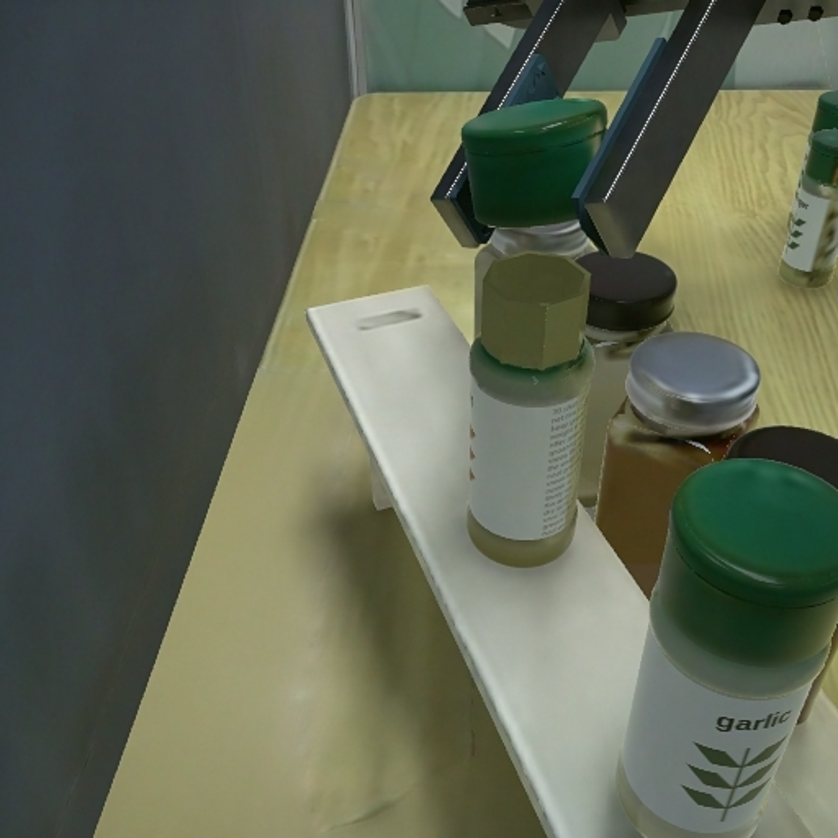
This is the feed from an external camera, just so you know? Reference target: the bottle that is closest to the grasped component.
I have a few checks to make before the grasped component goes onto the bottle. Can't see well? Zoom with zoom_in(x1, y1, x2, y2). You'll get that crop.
zoom_in(390, 70, 700, 380)
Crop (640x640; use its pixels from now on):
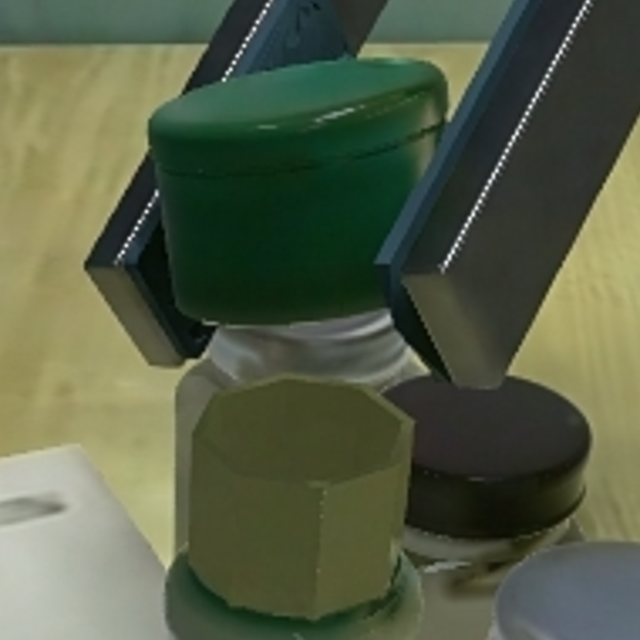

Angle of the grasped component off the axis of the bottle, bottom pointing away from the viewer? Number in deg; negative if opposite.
-11

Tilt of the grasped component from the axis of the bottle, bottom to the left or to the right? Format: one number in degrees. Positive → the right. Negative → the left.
10

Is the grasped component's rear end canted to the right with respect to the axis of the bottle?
No

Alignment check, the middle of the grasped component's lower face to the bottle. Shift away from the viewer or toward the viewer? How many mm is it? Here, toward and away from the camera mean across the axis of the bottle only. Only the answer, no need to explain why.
1 mm away
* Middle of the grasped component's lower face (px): (315, 284)
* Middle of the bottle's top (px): (303, 427)
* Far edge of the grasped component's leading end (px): (322, 247)
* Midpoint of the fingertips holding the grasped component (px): (283, 320)
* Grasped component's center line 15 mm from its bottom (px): (301, 159)
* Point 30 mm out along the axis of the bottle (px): (318, 206)
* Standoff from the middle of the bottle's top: 20 mm
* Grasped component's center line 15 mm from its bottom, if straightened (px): (323, 165)
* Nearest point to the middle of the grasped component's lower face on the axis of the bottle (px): (313, 281)
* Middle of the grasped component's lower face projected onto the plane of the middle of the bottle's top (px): (305, 429)
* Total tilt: 15°
